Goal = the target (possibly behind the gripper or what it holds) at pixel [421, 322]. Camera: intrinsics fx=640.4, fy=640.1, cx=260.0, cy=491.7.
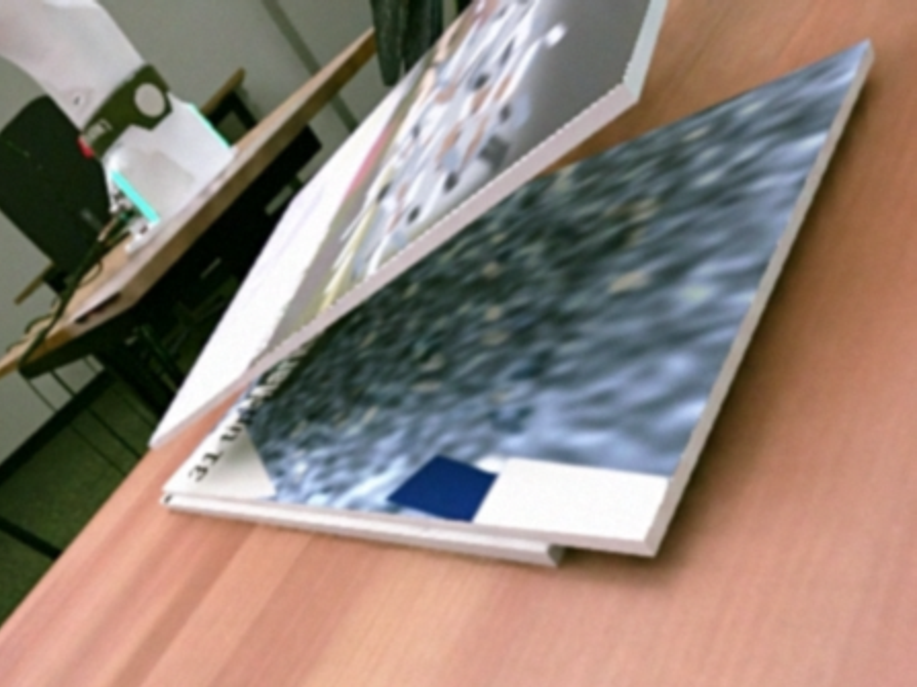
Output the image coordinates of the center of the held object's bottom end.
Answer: (372, 184)
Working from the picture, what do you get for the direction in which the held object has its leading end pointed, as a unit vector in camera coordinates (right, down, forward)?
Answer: [0.78, 0.53, 0.32]
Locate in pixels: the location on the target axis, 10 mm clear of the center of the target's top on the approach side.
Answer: (409, 305)
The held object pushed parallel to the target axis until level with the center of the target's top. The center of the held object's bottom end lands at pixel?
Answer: (445, 291)
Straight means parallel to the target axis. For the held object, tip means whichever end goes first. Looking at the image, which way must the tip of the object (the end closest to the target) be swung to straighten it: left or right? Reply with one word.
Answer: left
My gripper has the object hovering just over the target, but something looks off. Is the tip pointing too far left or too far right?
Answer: Too far right.
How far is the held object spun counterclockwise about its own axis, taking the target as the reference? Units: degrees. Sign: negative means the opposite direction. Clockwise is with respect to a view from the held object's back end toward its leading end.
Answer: 10
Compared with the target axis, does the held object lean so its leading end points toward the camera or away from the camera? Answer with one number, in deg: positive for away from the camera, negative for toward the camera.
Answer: 0
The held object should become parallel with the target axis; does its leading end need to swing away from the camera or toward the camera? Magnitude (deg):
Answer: 0°
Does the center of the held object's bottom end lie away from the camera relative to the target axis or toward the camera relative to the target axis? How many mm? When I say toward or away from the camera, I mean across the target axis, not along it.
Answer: Can't tell exactly from this view: somewhere between 5 mm away and 16 mm away. I'd look again from closer, or from another side.
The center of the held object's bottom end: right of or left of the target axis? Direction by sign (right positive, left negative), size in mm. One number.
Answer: 16
